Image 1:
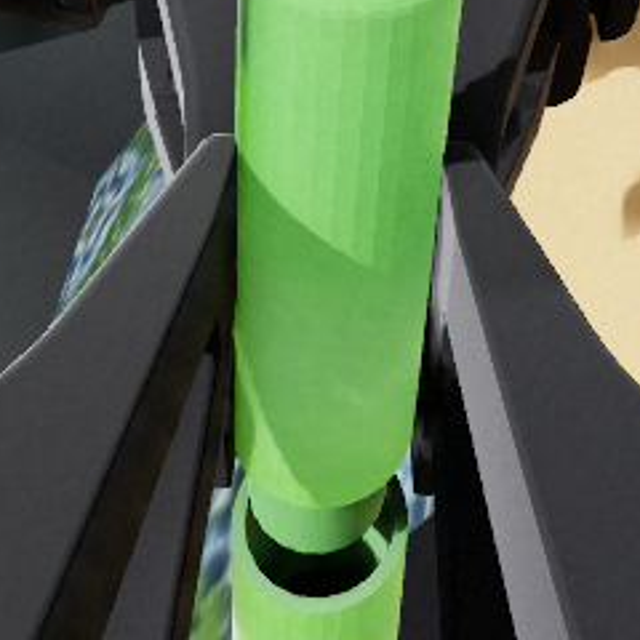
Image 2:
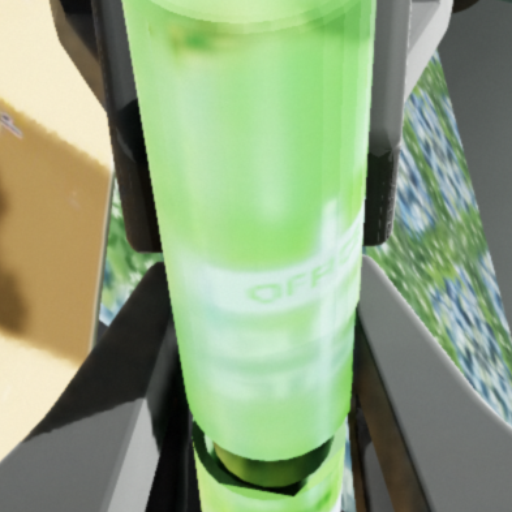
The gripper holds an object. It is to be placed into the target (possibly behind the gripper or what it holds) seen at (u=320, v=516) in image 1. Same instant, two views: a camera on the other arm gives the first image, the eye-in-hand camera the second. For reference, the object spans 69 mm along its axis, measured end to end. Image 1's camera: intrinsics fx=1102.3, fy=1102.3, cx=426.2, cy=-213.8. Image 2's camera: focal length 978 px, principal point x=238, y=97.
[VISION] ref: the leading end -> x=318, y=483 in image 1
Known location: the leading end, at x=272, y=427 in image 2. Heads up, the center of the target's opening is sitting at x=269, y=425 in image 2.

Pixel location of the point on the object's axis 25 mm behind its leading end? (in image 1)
x=329, y=315
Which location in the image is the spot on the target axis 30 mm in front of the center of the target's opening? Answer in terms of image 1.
x=328, y=319
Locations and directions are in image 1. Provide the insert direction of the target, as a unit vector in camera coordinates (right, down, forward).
[-0.07, 0.91, 0.42]
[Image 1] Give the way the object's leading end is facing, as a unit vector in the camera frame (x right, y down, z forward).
[-0.08, 0.91, 0.40]
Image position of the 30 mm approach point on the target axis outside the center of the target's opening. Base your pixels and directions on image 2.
x=264, y=272
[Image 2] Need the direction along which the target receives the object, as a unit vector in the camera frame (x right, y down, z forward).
[0.04, 0.75, 0.67]
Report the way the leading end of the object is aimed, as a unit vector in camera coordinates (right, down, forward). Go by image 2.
[0.05, 0.73, 0.68]
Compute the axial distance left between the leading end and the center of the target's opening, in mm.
2.8
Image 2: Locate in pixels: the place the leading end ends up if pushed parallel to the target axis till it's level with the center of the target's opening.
x=272, y=439
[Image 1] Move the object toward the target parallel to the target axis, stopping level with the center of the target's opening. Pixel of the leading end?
x=317, y=499
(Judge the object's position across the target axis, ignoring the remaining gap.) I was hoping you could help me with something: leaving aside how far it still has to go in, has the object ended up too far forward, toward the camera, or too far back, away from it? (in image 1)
back
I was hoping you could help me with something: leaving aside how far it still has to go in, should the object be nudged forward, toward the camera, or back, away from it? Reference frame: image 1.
forward
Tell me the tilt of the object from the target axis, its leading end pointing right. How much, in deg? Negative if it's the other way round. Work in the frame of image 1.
-1
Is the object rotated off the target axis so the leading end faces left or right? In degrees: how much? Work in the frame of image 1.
1° left
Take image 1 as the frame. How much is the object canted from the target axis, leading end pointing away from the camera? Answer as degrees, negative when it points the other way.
-1
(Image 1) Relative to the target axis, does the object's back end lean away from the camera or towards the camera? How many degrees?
1° away
